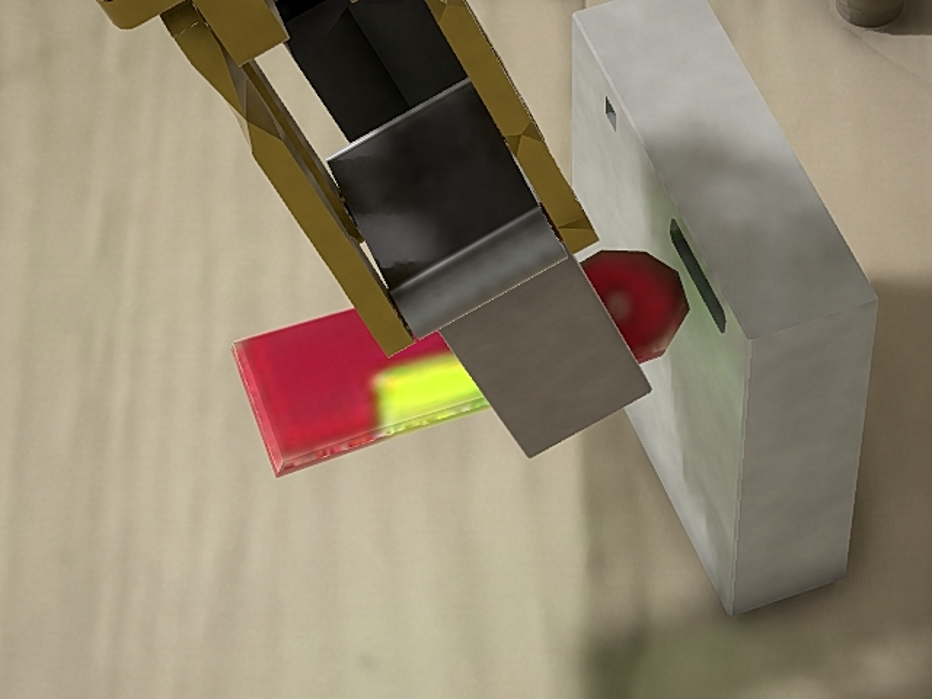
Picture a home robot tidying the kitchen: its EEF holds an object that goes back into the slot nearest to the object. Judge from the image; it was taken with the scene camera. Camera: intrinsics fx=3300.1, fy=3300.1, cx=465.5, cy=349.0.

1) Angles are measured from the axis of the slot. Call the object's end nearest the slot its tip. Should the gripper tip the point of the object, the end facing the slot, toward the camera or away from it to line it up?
Toward the camera
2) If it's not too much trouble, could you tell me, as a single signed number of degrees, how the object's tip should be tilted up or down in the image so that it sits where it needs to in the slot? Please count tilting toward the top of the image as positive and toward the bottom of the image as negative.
+2°
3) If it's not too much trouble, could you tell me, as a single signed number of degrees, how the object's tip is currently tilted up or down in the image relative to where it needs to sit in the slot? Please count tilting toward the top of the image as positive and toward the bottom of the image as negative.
-2°
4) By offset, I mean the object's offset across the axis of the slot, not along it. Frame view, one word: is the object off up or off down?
down
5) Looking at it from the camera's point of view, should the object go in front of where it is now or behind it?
behind
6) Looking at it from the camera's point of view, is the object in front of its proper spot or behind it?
front
